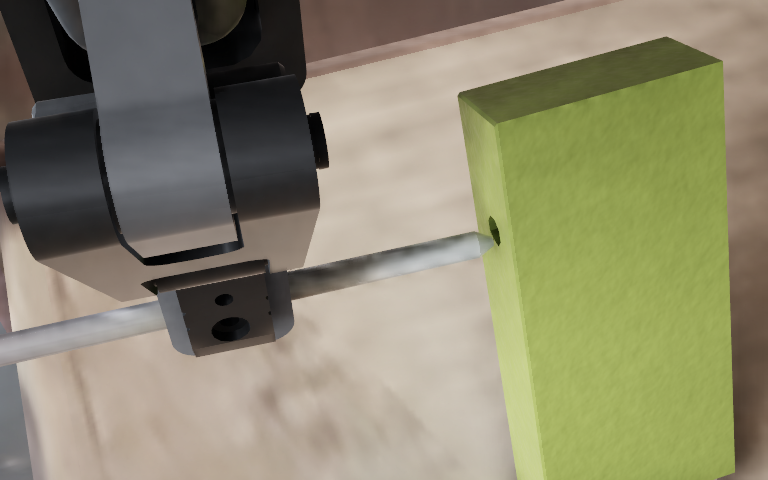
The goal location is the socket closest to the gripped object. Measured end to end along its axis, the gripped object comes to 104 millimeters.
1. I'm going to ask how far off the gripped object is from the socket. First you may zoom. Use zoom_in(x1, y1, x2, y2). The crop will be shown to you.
zoom_in(370, 170, 550, 350)
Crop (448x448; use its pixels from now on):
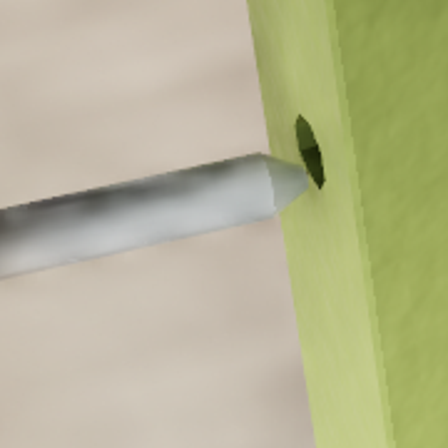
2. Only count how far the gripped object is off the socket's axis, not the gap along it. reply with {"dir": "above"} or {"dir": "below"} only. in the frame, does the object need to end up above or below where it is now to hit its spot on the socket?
{"dir": "above"}
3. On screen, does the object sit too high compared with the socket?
No
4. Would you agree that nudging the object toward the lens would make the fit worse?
Yes
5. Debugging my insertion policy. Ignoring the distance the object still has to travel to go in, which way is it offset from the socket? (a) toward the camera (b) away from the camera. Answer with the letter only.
a
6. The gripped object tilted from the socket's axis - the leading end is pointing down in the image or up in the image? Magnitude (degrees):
4 degrees down
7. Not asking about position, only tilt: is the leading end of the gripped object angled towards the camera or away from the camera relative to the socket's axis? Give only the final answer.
Towards
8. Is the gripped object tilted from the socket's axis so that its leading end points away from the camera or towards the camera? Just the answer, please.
Towards
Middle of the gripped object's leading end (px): [304, 176]
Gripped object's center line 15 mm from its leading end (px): [115, 219]
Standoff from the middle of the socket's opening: 1 mm
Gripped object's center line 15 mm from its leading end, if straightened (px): [120, 231]
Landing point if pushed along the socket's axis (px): [320, 172]
